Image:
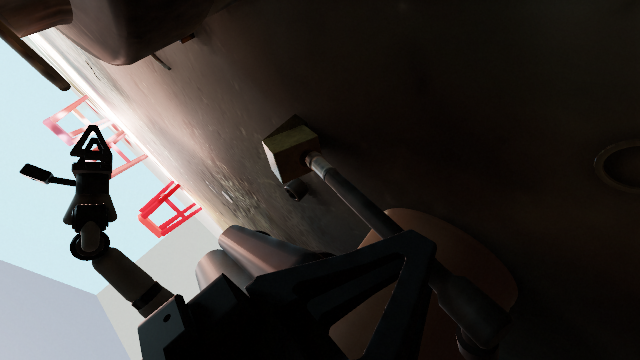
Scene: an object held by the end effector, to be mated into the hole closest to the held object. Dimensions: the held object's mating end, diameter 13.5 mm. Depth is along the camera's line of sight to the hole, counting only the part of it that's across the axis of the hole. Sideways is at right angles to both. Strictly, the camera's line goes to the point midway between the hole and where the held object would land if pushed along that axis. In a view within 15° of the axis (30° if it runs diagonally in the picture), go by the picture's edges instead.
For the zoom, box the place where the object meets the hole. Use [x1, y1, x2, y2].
[260, 110, 360, 210]
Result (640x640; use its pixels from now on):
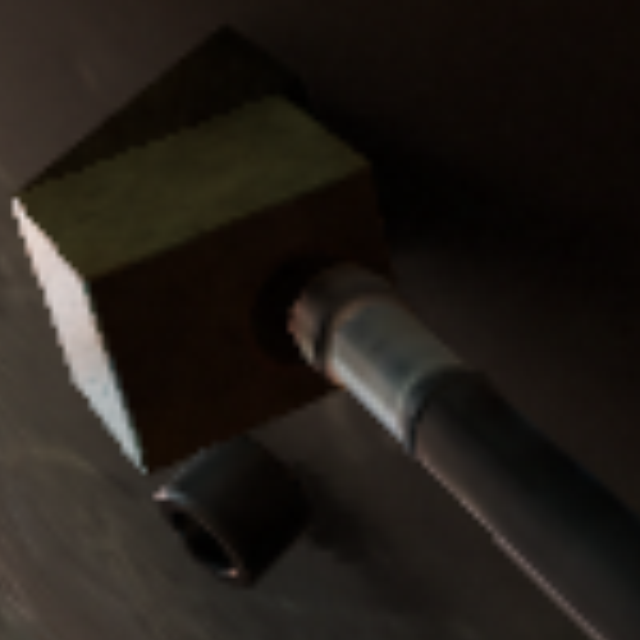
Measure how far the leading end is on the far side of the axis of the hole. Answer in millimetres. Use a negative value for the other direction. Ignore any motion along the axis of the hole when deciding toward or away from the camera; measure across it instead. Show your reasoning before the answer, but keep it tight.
Leading end at [336, 310], hole at [308, 310]
Gap along the axis ≈ 6.8 mm
Pushed straight in, it lands at [313, 288]
Its miss has a component of 11.5 px to the near side
Scale that way ≈ 6.51 px/mm
Offset = 11.5 / 6.51 = 1.8 mm
=> -1.8
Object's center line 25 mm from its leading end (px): [431, 399]
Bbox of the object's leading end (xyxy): [287, 260, 383, 358]
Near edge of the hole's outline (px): [269, 274]
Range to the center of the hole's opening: 22.1 cm
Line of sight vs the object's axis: 36°
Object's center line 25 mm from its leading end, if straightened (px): [432, 399]
